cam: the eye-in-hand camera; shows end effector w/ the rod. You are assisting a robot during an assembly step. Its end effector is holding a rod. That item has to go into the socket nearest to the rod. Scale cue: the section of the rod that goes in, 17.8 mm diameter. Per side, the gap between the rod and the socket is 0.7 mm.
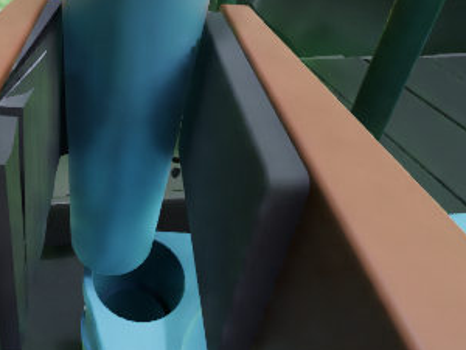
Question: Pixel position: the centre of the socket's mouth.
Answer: (138, 274)

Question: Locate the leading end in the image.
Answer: (111, 237)

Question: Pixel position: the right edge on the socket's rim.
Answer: (185, 280)

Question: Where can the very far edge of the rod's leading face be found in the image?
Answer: (116, 203)

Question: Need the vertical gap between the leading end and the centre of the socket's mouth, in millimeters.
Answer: 3.3 mm

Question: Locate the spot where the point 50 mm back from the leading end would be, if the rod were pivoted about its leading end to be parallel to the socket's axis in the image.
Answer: (129, 27)

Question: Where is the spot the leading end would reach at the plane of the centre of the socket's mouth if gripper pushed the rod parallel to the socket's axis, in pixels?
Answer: (110, 247)

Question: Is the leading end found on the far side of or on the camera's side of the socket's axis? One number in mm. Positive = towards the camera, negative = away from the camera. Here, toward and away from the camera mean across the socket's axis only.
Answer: -5.4

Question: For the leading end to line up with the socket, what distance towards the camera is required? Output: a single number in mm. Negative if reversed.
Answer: 5.4

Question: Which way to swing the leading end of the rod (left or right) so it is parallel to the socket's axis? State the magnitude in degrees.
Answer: right, 1°

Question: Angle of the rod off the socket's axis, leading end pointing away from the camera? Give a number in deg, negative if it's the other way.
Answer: 7
